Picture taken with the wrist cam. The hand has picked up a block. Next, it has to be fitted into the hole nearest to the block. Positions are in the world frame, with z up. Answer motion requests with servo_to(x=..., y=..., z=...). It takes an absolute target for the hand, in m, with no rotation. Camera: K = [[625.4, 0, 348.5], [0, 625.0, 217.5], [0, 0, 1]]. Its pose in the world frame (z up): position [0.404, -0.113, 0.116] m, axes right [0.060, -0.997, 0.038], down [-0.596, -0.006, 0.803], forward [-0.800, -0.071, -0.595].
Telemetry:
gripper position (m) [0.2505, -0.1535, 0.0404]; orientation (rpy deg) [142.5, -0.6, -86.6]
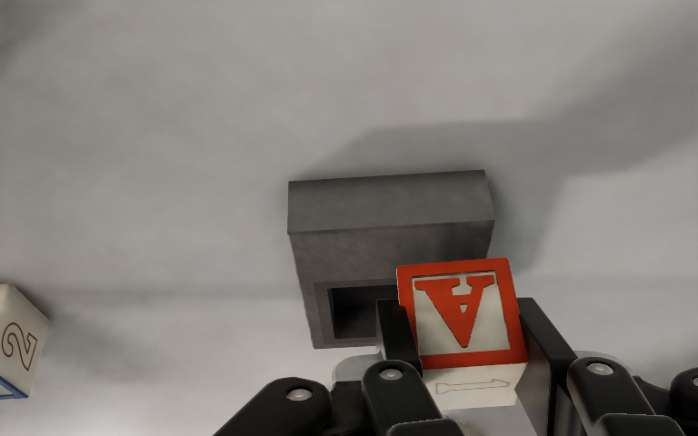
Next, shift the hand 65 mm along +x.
servo_to(x=0.3155, y=-0.1535, z=0.0404)
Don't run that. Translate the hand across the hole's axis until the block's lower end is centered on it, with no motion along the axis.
servo_to(x=0.2210, y=-0.1380, z=0.0404)
